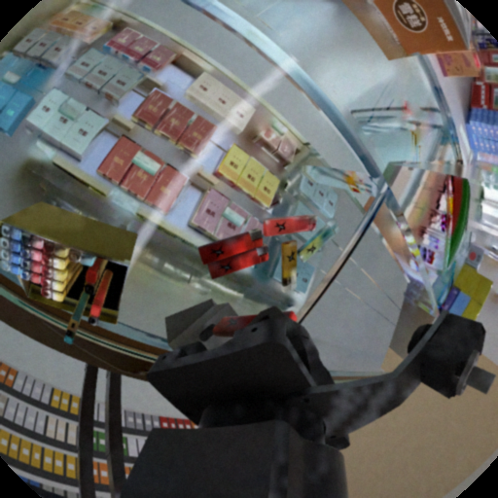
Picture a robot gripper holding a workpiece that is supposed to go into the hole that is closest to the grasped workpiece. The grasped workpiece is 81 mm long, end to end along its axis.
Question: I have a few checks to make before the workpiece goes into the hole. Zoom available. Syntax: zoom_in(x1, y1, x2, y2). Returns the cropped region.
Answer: zoom_in(170, 280, 270, 380)
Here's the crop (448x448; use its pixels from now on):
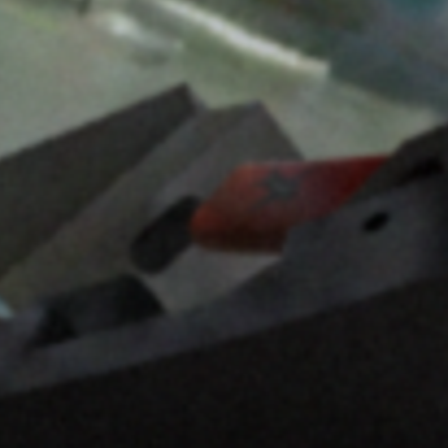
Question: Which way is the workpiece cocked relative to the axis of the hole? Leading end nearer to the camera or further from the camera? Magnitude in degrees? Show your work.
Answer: Leading end at (223, 207)
30 mm back along its center line: (321, 206)
If it were straight, that would be at (289, 209)
The difference has a component of 35.0 px further from the camera
At about 4.58 px/mm, that's 35.0 / 4.58 = 7.6 mm
Its rear end leans asin(7.6 / 30) = 15° that way, so its leading end points nearer to the camera
Answer: 15° nearer
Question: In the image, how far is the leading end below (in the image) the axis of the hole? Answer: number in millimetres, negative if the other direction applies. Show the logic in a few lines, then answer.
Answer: Leading end at (223, 207), hole at (170, 235)
Gap along the axis ≈ 31.2 mm
Pushed straight in, it lands at (170, 206)
Its miss has a component of 29.2 px toward the top of the picture
Scale that way ≈ 4.04 px/mm
Offset = 29.2 / 4.04 = 7.2 mm
Answer: -7.2
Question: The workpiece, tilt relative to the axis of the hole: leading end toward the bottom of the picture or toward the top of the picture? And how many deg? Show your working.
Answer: Leading end at (223, 207)
30 mm back along its center line: (321, 206)
If it were straight, that would be at (289, 209)
The difference has a component of 4.2 px toward the top of the picture
At about 5.13 px/mm, that's 4.2 / 5.13 = 0.8 mm
Its rear end leans asin(0.8 / 30) = 2° that way, so its leading end points toward the bottom of the picture
Answer: 2° down
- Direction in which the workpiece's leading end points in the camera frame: [-0.73, 0.25, 0.64]
